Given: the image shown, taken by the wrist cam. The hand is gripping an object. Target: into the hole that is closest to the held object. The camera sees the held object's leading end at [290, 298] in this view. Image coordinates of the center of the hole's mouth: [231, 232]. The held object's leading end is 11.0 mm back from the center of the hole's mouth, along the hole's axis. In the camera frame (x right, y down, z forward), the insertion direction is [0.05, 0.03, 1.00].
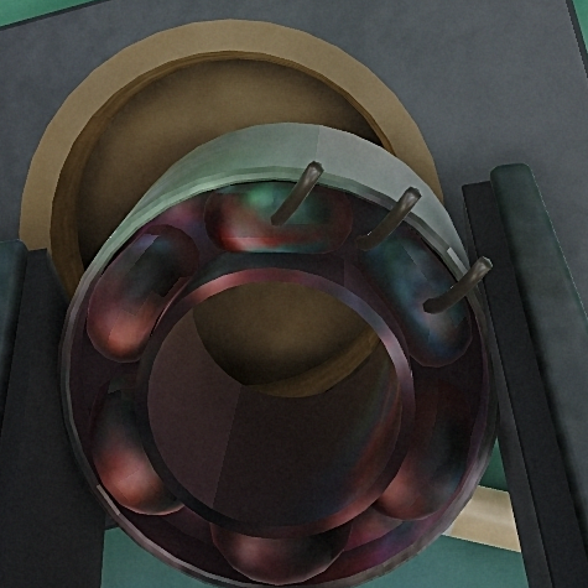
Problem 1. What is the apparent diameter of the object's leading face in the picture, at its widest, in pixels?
358 px

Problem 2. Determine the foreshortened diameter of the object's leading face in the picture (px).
344 px

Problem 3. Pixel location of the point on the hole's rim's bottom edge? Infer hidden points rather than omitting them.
[230, 416]

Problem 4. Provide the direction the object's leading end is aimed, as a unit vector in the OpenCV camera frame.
[0.08, -0.12, 0.99]

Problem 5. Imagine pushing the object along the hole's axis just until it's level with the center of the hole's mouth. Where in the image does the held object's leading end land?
[291, 287]

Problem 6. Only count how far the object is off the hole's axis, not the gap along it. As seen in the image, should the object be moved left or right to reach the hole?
Left

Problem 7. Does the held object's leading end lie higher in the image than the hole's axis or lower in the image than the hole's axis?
Lower

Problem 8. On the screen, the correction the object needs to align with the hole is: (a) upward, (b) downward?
(a) upward

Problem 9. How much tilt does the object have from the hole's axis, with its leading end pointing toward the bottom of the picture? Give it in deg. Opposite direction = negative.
-8

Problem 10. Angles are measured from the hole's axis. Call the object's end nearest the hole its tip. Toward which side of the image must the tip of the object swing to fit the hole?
Left

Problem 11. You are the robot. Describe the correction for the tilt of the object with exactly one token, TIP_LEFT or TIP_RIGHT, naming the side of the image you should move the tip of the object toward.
TIP_LEFT
